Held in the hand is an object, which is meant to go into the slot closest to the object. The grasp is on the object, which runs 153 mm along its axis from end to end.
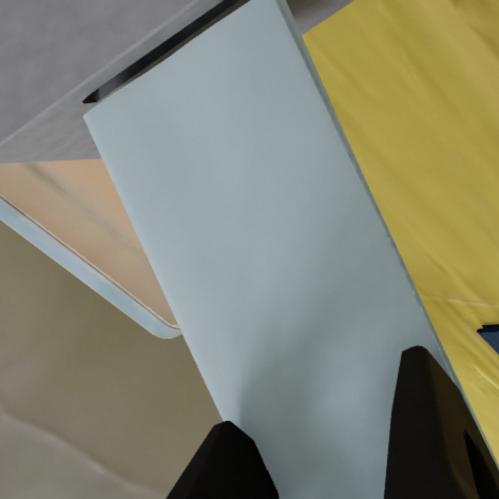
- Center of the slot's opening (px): (176, 38)
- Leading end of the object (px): (173, 53)
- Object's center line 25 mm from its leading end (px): (236, 186)
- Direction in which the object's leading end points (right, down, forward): [-0.43, -0.90, -0.04]
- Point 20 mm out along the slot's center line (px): (228, 141)
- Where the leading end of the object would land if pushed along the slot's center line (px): (164, 37)
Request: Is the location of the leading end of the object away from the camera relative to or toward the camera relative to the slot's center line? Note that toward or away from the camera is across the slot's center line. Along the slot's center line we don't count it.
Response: Toward
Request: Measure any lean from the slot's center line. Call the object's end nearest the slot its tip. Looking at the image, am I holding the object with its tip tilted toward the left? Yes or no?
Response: No
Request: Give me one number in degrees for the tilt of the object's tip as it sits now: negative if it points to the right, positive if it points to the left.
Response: -2°
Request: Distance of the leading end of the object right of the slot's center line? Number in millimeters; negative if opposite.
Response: -2
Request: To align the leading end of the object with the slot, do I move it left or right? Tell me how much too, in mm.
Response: 2 mm right
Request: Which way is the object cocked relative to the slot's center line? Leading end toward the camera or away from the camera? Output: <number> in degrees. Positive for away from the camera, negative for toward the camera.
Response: 1
